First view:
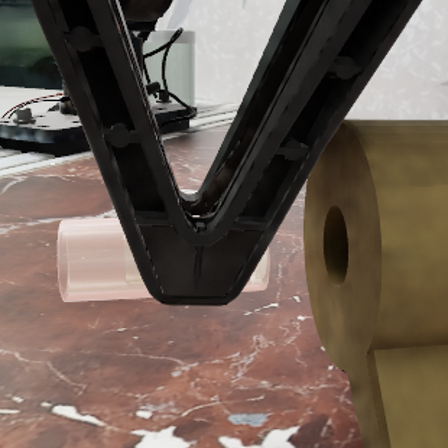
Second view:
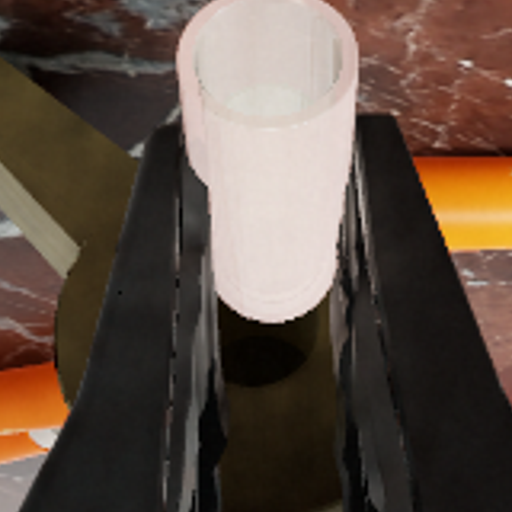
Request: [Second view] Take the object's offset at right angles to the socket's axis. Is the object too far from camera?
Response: Yes
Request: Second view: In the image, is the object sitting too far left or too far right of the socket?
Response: Right
